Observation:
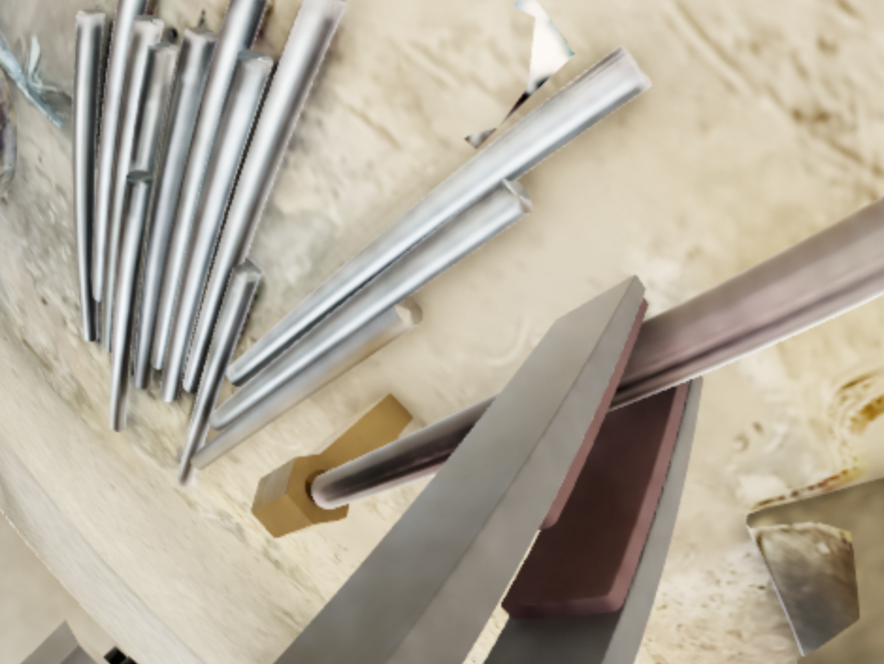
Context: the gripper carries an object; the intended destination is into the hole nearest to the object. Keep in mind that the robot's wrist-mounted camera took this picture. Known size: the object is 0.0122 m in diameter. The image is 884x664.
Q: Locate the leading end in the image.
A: (326, 491)

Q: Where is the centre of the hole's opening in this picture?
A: (321, 487)

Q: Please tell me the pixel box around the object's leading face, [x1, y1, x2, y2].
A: [310, 474, 342, 509]

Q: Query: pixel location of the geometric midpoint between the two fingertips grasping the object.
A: (628, 351)

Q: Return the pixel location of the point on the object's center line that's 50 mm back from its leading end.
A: (408, 459)

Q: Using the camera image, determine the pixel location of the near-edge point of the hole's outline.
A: (306, 494)

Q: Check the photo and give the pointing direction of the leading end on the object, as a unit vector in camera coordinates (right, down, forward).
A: [-0.51, 0.32, 0.80]

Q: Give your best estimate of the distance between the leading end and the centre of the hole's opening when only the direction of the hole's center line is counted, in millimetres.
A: 7.6 mm

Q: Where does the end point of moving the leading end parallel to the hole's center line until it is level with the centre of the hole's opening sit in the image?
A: (316, 496)

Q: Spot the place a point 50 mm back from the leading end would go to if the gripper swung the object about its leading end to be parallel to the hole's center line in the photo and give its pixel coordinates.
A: (411, 452)

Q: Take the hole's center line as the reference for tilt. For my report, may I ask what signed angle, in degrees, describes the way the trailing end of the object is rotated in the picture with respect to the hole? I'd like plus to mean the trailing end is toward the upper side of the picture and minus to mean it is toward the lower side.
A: -2°

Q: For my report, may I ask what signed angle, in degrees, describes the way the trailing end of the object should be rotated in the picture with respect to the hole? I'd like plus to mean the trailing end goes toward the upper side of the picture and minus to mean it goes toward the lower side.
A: +2°

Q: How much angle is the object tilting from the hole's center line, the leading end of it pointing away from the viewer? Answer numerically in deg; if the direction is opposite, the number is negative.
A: 2

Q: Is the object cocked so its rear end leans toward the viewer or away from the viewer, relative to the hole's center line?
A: Toward

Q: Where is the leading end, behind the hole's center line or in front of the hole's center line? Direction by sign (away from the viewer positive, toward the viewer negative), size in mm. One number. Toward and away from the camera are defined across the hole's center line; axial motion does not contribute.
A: -3.4

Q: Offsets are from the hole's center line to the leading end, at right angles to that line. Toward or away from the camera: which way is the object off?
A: Toward the camera
